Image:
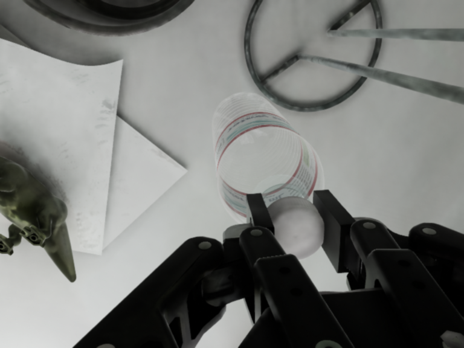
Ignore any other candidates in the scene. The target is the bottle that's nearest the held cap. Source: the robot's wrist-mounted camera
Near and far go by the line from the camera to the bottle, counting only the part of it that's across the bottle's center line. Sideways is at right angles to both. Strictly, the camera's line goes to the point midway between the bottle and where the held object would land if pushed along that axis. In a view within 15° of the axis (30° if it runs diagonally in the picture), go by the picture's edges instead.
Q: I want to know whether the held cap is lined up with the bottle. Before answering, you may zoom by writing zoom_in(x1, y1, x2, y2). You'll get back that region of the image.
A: zoom_in(240, 160, 360, 280)
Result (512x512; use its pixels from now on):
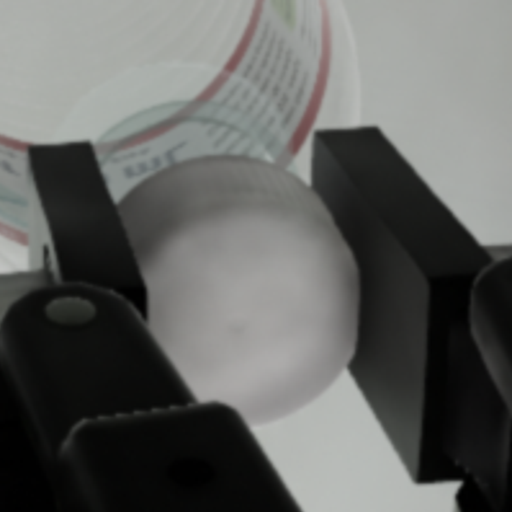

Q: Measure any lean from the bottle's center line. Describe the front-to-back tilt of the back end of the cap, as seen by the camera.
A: Leaning toward the camera

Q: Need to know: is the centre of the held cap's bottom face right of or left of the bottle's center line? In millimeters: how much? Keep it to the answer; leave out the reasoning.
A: Right, 0.5 mm

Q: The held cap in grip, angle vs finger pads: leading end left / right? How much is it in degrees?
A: 0°

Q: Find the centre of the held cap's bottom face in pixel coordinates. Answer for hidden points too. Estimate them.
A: (214, 271)

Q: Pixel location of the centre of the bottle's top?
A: (184, 216)

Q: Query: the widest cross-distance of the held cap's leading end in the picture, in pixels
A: 256 px

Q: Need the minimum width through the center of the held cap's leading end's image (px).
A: 223 px

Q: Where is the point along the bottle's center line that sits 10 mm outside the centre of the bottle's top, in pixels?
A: (204, 259)

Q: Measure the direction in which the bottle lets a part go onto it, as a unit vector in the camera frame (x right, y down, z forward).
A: [-0.08, -0.38, 0.92]

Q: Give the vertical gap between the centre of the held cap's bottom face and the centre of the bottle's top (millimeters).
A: 12.9 mm

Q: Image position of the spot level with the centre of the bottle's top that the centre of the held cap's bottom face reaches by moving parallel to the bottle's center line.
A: (188, 214)
